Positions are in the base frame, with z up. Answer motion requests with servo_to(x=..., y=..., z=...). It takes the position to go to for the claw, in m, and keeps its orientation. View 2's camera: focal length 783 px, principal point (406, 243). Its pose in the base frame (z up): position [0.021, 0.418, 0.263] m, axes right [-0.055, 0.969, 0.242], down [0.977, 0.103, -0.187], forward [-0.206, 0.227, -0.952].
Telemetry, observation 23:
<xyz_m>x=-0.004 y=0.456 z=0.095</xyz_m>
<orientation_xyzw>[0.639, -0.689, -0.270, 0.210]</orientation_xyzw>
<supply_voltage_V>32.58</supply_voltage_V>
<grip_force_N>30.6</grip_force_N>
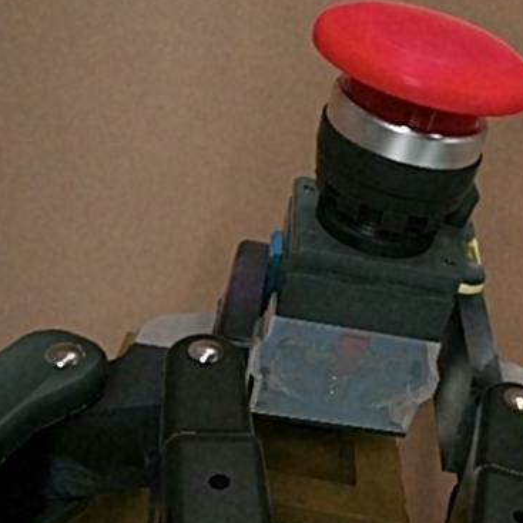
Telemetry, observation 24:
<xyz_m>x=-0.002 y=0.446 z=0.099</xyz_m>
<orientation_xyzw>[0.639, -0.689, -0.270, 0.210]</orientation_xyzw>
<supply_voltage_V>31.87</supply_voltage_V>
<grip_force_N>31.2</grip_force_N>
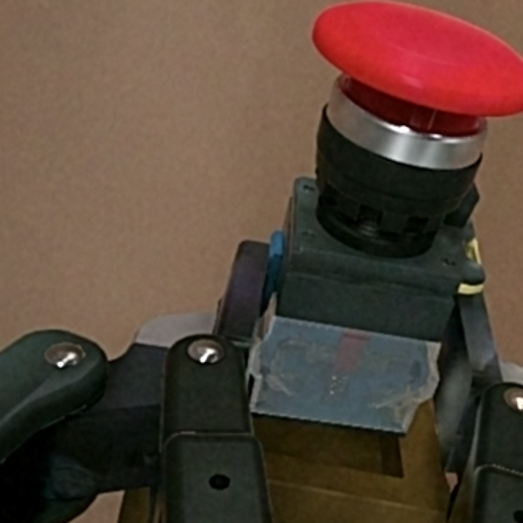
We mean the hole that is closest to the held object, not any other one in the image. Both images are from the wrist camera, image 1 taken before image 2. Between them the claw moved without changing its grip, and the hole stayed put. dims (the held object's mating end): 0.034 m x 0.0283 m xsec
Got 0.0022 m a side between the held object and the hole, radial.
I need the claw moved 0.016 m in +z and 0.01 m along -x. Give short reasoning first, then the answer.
Now at x=-0.002 y=0.446 z=0.099
Move by x=-0.010 y=0.000 z=0.016
x: -0.002 - 0.010 = -0.012
y: 0.446 + 0.000 = 0.446
z: 0.099 + 0.016 = 0.115
=> servo_to(x=-0.012, y=0.446, z=0.115)
